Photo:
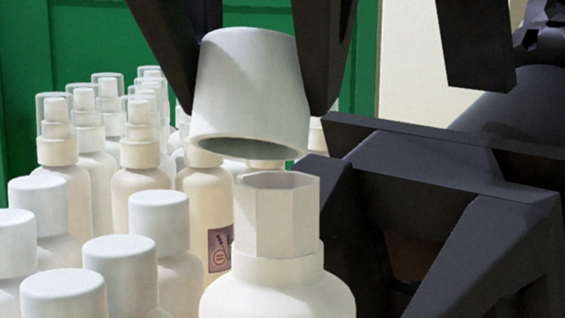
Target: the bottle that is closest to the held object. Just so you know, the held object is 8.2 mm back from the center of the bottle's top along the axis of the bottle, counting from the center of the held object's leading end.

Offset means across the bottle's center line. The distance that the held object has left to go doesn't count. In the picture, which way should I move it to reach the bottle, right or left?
right

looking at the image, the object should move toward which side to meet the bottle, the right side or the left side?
the right side

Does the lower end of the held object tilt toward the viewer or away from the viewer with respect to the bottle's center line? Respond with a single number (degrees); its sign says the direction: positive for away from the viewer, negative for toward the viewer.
-23.0

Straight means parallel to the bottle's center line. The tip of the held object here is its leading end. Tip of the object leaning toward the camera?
Yes

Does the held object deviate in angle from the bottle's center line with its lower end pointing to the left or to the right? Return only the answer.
left

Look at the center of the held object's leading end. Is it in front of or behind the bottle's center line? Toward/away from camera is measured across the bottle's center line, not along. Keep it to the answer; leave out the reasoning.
in front

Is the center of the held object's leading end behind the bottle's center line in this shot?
no

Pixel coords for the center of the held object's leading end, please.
(248, 149)

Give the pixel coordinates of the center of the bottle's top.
(277, 179)

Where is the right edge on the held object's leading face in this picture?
(307, 155)

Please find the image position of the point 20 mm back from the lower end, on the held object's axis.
(257, 58)

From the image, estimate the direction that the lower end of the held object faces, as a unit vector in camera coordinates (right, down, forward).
[-0.08, 0.99, -0.13]

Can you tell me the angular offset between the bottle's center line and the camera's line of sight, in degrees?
76.5°

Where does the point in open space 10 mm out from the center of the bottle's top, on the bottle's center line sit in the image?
(278, 135)

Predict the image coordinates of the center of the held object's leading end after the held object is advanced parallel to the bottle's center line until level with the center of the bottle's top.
(248, 186)
